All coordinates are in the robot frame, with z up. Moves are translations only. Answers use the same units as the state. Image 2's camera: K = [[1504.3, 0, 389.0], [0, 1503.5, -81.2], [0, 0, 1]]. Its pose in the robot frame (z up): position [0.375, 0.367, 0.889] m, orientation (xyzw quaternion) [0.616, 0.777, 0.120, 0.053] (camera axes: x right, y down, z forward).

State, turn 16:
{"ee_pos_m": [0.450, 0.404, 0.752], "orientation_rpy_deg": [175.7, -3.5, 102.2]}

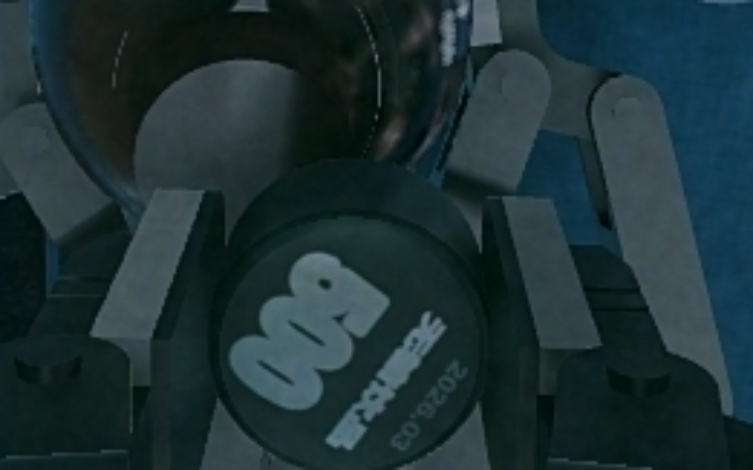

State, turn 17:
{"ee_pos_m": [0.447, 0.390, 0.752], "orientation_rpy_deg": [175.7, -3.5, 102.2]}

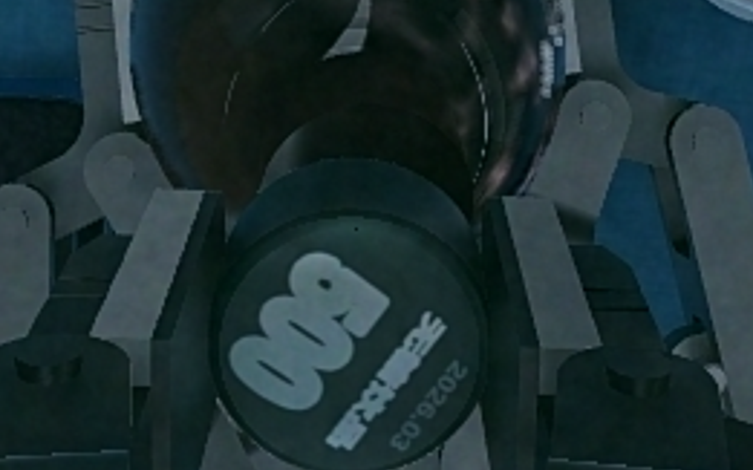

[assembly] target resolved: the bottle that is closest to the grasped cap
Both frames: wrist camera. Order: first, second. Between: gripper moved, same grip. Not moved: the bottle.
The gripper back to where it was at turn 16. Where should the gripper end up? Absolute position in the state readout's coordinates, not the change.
[0.450, 0.404, 0.752]
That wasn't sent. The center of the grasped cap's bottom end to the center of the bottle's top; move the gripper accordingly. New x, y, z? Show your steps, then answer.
Now at [0.447, 0.390, 0.752]
Move by [-0.005, 0.001, -0.008]
x: 0.447 - 0.005 = 0.442
y: 0.390 + 0.001 = 0.391
z: 0.752 - 0.008 = 0.744
So: [0.442, 0.391, 0.744]
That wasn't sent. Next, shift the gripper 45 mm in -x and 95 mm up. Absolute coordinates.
[0.402, 0.390, 0.847]
